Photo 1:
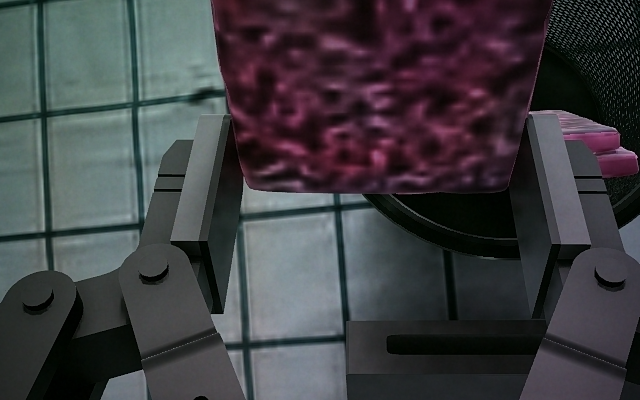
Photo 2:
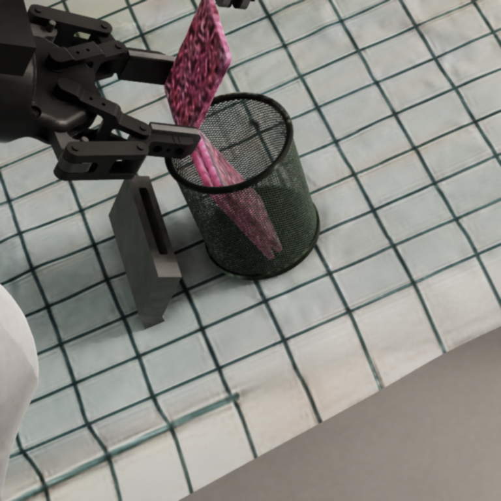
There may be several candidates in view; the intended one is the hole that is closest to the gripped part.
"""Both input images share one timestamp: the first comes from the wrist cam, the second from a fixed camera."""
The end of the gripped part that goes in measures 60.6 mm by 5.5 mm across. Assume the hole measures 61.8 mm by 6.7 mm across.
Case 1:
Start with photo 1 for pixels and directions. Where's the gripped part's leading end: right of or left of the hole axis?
Left
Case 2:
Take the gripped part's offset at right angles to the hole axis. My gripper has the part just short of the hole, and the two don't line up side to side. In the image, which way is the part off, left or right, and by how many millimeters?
Left, 33.7 mm
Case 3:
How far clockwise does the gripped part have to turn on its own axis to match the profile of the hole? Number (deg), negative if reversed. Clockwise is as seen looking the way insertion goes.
-1
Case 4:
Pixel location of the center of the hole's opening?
(493, 344)
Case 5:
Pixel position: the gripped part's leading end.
(376, 188)
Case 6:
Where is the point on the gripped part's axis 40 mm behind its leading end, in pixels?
(378, 52)
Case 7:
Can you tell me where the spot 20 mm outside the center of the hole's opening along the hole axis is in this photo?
(501, 308)
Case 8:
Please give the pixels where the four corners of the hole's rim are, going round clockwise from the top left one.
(385, 334), (599, 334), (603, 354), (386, 354)
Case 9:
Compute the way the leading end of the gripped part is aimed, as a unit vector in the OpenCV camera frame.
[0.05, 0.63, 0.78]
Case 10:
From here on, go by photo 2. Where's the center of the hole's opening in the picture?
(153, 220)
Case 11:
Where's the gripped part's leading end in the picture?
(175, 119)
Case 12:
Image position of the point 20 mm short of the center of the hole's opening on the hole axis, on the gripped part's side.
(161, 201)
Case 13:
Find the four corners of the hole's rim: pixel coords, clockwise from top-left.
(138, 187), (146, 187), (168, 254), (159, 254)
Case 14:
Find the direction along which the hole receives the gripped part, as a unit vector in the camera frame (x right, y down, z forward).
[-0.34, 0.65, 0.68]
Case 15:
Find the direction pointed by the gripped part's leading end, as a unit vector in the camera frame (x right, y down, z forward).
[-0.33, 0.64, 0.69]
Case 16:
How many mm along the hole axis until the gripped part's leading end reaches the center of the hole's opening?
66.4 mm
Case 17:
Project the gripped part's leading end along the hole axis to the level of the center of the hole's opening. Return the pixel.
(146, 184)
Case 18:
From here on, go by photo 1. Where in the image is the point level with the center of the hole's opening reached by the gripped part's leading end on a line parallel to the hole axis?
(376, 333)
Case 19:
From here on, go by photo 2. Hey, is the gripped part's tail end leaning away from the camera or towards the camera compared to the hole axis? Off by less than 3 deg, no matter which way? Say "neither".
neither
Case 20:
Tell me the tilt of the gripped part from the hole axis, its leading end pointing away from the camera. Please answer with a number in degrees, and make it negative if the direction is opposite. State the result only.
1
